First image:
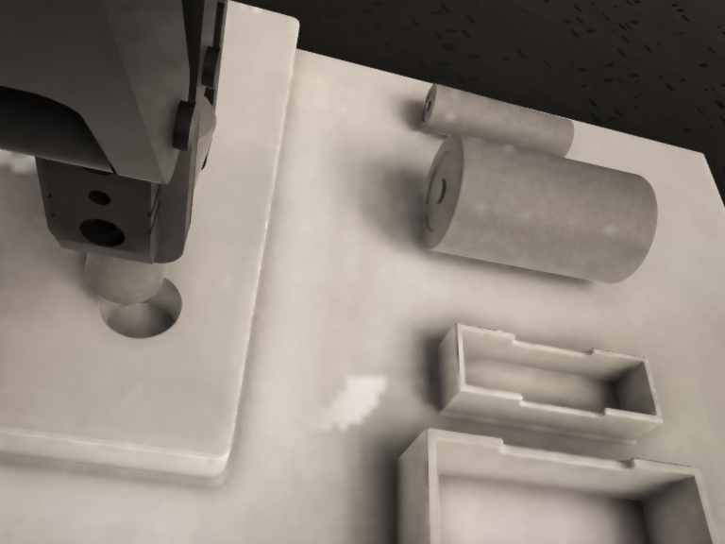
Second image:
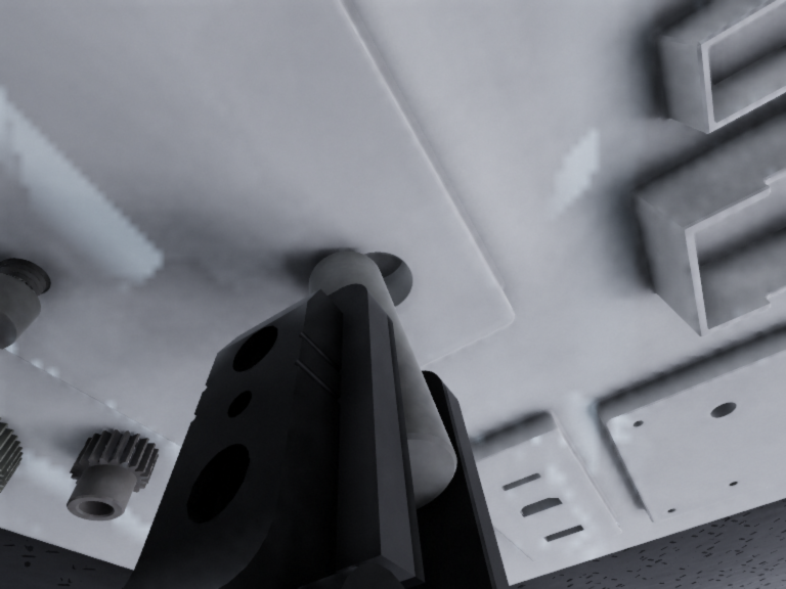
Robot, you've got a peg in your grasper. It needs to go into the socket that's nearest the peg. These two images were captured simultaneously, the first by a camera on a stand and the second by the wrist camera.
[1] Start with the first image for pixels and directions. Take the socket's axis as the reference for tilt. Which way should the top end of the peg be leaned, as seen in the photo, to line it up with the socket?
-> Left

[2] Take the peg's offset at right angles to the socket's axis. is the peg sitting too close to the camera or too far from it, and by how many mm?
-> too far from the camera, 6.4 mm

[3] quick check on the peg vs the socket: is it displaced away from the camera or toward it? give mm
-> away from the camera, 6.4 mm

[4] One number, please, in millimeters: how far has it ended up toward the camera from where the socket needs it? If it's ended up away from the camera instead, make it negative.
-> -6.4 mm

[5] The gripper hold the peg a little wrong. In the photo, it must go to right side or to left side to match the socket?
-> Right side

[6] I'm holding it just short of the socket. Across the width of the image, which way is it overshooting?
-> To the left.
